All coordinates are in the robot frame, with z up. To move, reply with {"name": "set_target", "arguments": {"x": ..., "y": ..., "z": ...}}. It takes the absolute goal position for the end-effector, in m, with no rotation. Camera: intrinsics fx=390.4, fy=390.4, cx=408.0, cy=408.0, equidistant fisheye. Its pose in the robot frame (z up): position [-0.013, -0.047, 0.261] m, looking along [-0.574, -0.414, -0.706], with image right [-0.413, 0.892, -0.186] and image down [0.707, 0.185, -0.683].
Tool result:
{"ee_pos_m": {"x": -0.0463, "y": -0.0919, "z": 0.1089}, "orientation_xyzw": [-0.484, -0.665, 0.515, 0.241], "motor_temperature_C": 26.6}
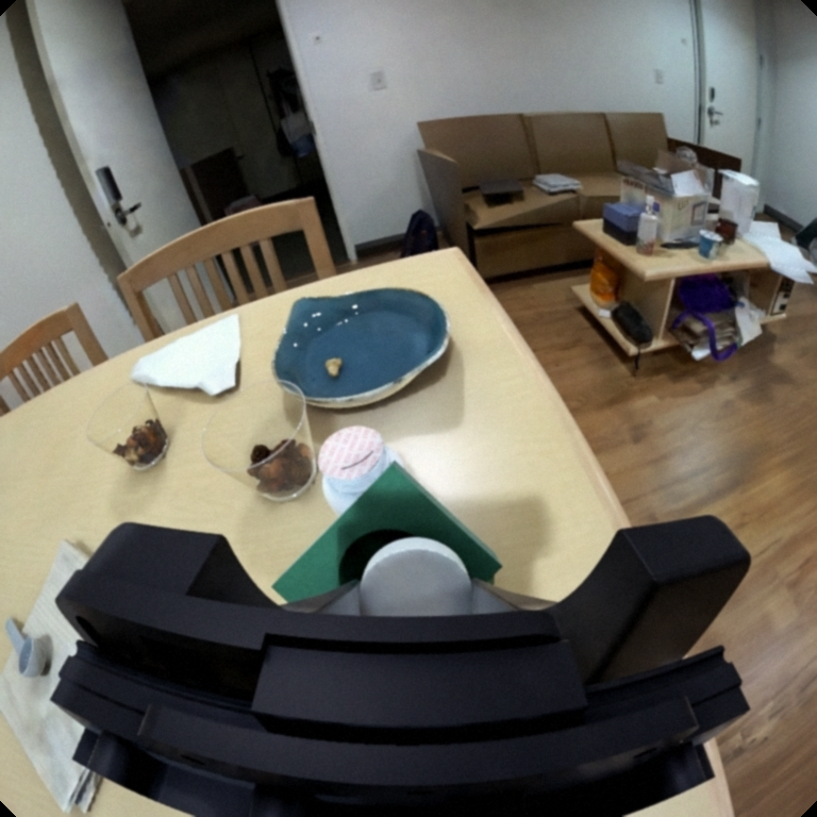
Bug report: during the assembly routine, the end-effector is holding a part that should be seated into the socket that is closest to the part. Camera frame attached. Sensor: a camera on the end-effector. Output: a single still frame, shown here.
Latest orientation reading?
[-0.484, -0.665, 0.515, 0.241]
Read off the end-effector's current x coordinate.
-0.0463 m
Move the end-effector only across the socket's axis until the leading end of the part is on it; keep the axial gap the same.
{"name": "set_target", "arguments": {"x": -0.0415, "y": -0.1021, "z": 0.1106}}
